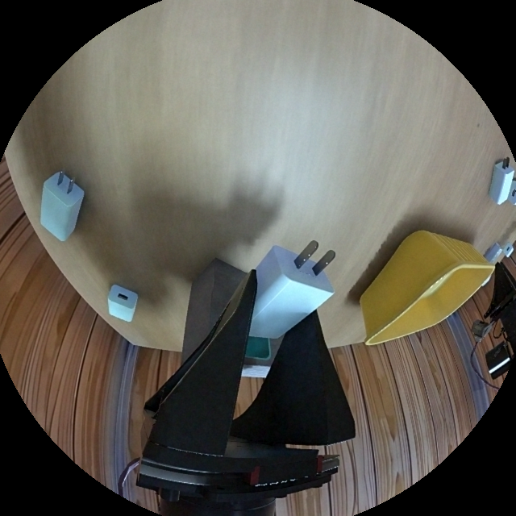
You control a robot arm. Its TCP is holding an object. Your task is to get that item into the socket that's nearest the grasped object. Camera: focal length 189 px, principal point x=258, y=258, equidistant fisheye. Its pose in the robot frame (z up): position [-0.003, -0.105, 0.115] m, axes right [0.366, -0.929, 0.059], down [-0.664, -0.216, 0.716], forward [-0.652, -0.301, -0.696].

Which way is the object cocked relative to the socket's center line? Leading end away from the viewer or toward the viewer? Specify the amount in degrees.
away, 3.5 degrees

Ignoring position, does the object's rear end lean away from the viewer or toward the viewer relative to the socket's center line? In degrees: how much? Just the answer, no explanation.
toward, 3.5 degrees

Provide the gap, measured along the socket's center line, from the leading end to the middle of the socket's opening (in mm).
25 mm

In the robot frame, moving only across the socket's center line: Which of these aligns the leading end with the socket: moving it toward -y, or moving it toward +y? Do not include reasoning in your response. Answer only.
-y

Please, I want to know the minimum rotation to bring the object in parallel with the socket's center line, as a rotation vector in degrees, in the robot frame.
[-2, -6, -8]

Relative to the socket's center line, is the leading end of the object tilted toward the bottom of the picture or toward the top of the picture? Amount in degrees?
down, 10.2 degrees

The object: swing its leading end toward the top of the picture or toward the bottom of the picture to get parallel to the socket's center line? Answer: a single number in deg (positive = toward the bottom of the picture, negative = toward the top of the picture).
-10.2

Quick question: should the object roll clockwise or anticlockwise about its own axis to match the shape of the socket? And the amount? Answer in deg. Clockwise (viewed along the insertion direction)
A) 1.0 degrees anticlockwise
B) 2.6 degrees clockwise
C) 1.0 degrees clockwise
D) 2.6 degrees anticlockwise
B

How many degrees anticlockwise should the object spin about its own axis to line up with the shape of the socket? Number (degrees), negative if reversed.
-2.6

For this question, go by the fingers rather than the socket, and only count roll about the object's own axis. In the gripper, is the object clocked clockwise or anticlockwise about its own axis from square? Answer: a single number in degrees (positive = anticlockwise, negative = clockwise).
13.5

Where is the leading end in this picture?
x=254, y=320

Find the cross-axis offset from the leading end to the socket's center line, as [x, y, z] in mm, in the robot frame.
[-5.3, -14.7, 0.5]

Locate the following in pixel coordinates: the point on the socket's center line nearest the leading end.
x=272, y=326

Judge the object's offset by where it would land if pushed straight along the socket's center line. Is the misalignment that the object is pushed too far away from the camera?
No

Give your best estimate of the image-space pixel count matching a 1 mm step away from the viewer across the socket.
1.0

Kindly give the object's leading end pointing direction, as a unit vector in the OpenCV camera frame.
[-0.53, 0.69, 0.50]

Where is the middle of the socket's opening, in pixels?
x=248, y=337

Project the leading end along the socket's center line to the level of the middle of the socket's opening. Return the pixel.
x=230, y=332
